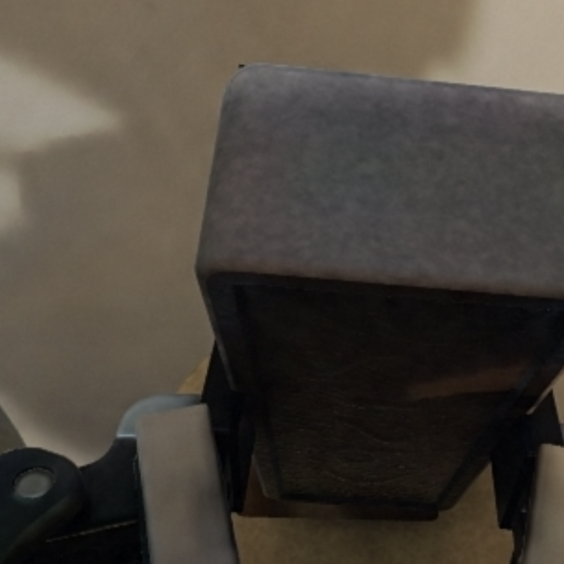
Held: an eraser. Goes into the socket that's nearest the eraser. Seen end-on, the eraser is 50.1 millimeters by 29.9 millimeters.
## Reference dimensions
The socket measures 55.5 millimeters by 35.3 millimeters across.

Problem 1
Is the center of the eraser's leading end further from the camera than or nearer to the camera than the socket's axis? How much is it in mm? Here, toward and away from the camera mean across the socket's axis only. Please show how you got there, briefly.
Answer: Leading end at (361, 454), socket at (340, 458)
Gap along the axis ≈ 5.4 mm
Pushed straight in, it lands at (363, 461)
Its miss has a component of 9.6 px nearer to the camera
Scale that way ≈ 3.31 px/mm
Offset = 9.6 / 3.31 = 2.9 mm
Answer: 2.9 mm nearer

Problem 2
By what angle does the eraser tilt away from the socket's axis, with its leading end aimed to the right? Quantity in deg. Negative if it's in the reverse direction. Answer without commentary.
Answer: -6

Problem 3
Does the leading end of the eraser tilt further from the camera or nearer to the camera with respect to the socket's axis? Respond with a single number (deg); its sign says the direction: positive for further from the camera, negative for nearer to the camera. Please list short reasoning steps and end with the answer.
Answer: Leading end at (361, 454)
50 mm back along its center line: (374, 390)
If it were straight, that would be at (340, 365)
The difference has a component of 31.5 px nearer to the camera
At about 4.12 px/mm, that's 31.5 / 4.12 = 7.6 mm
Its tail end leans asin(7.6 / 50) = 9° that way, so its leading end points further from the camera
Answer: 9

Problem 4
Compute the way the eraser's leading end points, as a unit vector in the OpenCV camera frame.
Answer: [-0.09, 0.36, 0.93]

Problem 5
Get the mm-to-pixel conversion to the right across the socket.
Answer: 3.6

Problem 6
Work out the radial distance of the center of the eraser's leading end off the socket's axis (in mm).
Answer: 6.7
